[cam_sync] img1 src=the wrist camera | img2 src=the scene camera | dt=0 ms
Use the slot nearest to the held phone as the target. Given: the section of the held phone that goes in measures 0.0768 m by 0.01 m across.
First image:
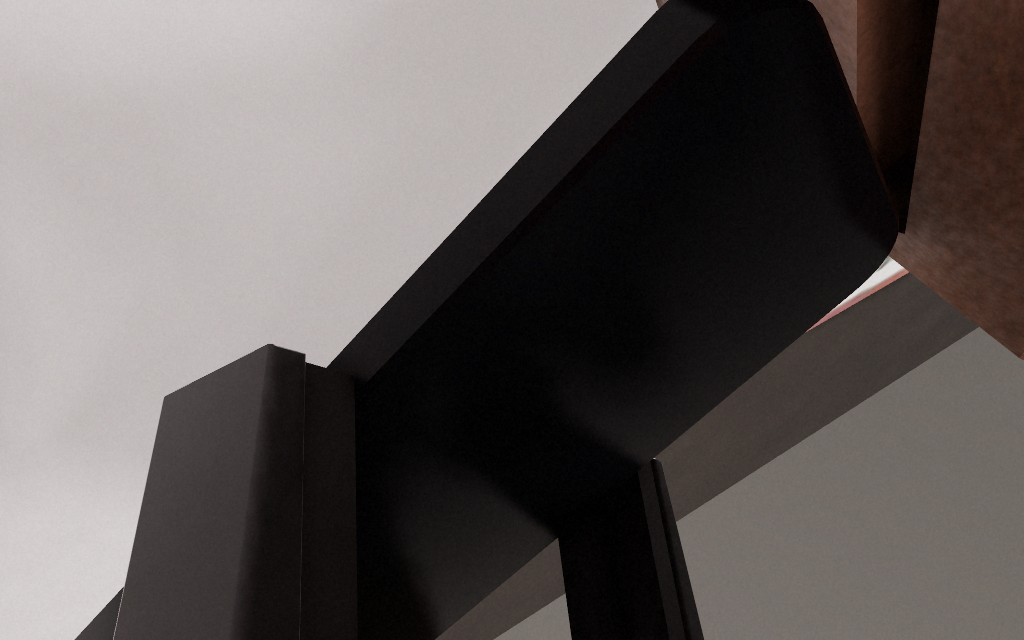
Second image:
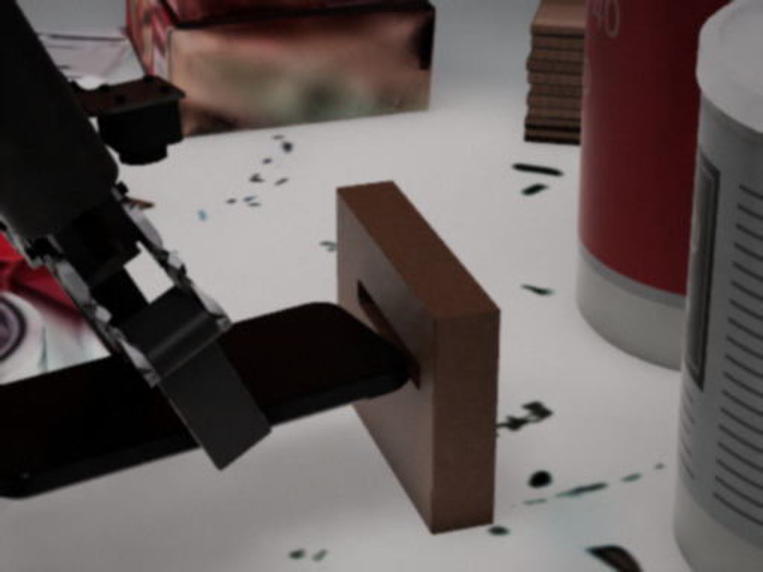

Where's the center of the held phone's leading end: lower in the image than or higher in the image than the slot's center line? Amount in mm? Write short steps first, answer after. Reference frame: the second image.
Leading end at [374, 339], slot at [387, 333]
Gap along the axis ≈ 6.1 mm
Pushed straight in, it lands at [389, 336]
Its miss has a component of 3.7 px down in the image
Scale that way ≈ 2.6 px/mm
Offset = 3.7 / 2.6 = 1.4 mm
So: lower, 1.4 mm
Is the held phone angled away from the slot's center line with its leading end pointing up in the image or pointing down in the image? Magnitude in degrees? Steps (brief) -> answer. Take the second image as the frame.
Leading end at [374, 339]
50 mm back along its center line: [254, 372]
If it were straight, that would be at [247, 358]
The difference has a component of 14.8 px down in the image
At about 2.67 px/mm, that's 14.8 / 2.67 = 5.5 mm
Its rear end leans asin(5.5 / 50) = 6° that way, so its leading end points up in the image
So: up, 6°
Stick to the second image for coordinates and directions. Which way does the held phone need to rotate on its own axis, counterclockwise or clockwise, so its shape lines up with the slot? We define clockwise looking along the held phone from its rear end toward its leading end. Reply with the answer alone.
clockwise
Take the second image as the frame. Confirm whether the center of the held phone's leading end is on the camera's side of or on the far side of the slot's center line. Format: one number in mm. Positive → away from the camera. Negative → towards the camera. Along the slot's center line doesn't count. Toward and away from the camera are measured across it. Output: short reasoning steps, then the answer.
The second image: leading end at [374, 339], slot at [387, 333]
The first image: leading end at [850, 125], slot at [888, 88]
Let g be the gap along the axis, d the offset away from the second image's camera, and s the offset downward in the second image
s ≈ 1.4 mm
In the second image it looks 5.5 mm out along the axis: 0.96 g + 0.28 d = 5.5
In the first image it looks 0.3 mm across the axis (down is positive): -0.82 d - 0.57 s = 0.3
Solving: g = 6.1 mm, d = -1.3 mm
So: -1.3
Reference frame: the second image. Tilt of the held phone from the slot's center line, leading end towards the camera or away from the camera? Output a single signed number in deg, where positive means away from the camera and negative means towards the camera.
7
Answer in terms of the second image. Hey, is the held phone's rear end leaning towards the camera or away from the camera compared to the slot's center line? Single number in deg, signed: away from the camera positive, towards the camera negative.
-7
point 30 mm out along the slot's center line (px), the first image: [717, 235]
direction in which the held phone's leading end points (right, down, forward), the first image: [0.69, -0.67, -0.28]
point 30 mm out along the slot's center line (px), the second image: [312, 344]
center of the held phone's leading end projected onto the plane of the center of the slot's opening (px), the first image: [885, 95]
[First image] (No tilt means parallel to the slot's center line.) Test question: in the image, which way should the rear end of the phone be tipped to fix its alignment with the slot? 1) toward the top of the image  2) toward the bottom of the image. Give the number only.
1
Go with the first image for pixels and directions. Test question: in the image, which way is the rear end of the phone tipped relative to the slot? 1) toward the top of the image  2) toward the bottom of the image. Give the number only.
2
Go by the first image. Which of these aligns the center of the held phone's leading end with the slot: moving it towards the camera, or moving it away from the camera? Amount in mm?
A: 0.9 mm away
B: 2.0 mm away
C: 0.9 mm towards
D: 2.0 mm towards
D
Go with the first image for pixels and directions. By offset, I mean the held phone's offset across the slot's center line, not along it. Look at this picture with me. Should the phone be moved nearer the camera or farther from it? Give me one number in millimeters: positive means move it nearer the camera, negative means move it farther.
+2.0 mm
